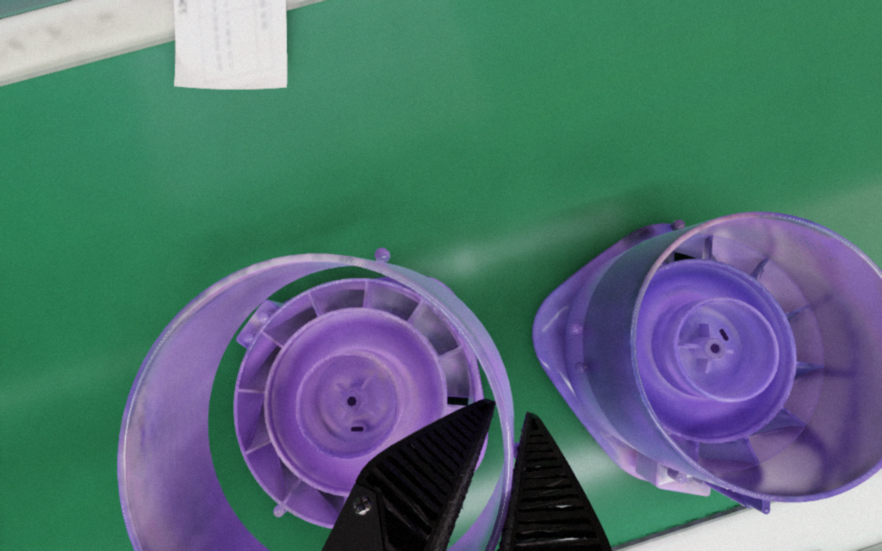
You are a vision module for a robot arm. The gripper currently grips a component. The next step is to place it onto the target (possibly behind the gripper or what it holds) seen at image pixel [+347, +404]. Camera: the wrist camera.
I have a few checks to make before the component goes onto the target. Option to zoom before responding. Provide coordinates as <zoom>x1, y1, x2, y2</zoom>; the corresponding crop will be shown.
<zoom>30, 11, 570, 551</zoom>
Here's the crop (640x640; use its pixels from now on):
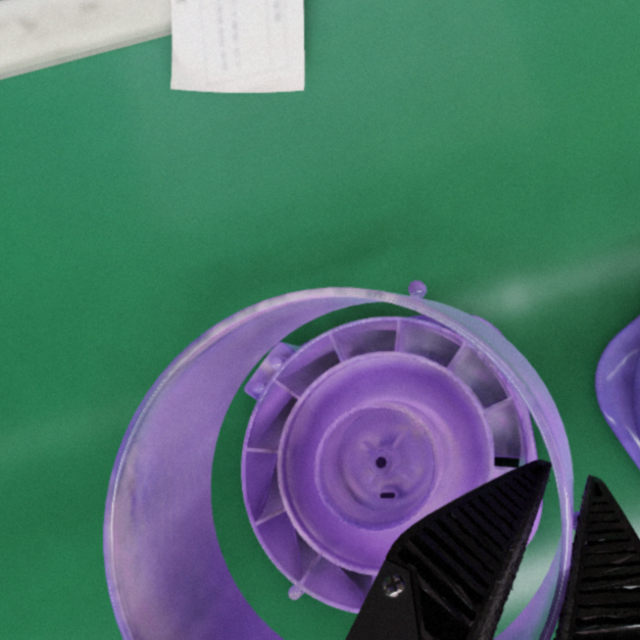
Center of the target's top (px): [376, 465]
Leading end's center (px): [384, 481]
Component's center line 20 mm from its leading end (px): [366, 495]
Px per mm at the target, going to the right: 2.5
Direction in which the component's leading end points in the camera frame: [0.07, 0.10, 0.99]

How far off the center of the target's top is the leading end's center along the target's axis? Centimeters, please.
Can't tell exactly from nearly end-on: about 2.80 to 5.10 cm. A look from the side would help.
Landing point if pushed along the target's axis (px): [401, 467]

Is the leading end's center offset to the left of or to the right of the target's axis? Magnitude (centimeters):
1.01 cm right

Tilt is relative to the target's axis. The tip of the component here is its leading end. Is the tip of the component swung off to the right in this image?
Yes.

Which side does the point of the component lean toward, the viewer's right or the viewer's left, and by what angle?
The viewer's right, 4°

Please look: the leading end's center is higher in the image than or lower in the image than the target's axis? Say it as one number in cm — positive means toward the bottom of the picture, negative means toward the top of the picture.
0.06

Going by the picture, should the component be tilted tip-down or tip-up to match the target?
tip-down

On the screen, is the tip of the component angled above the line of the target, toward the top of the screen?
Yes
